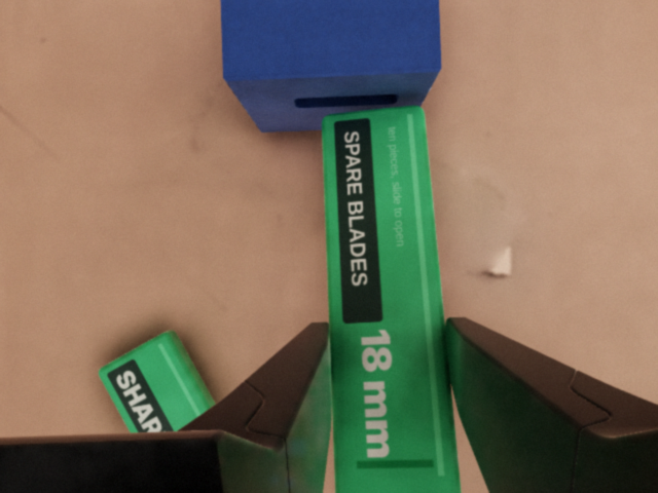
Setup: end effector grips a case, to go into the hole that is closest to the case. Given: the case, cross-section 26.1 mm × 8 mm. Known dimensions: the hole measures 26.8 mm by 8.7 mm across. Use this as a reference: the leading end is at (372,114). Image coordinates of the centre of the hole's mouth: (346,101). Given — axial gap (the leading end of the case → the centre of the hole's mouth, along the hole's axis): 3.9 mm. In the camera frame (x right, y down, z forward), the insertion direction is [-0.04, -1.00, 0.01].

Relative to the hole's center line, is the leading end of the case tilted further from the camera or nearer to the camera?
Further

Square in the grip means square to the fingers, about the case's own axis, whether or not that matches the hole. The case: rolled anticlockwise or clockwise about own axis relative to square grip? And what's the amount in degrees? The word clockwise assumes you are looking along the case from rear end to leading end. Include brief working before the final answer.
Across its leading end, its midline runs from (323,119) to (422,109)
Square in the fingers, that would run from (322,116) to (421,112)
So it's rolled about 6° anticlockwise
Final answer: 6 degrees anticlockwise

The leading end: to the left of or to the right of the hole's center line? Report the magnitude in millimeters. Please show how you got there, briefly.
Leading end at (372,114), hole at (346,101)
Gap along the axis ≈ 3.9 mm
Pushed straight in, it lands at (371,99)
Its miss has a component of 25.6 px to the right
Scale that way ≈ 3.88 px/mm
Offset = 25.6 / 3.88 = 6.6 mm
Final answer: 6.6 mm right

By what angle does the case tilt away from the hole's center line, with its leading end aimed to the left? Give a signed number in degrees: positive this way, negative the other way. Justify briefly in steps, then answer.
Leading end at (372,114)
50 mm back along its center line: (385,307)
If it were straight, that would be at (379,308)
The difference has a component of 4.3 px to the right
At about 4.11 px/mm, that's 4.3 / 4.11 = 1.0 mm
Its rear end leans asin(1.0 / 50) = 1° that way, so its leading end points to the left
Final answer: 1

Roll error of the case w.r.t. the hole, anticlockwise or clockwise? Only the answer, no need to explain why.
Anticlockwise
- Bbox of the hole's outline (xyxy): [293, 93, 400, 108]
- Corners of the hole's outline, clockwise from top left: (293,98), (400,93), (396,104), (296,108)
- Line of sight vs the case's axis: 60 degrees
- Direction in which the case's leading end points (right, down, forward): [-0.04, -0.96, 0.26]
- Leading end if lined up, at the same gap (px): (346,116)
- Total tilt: 15 degrees
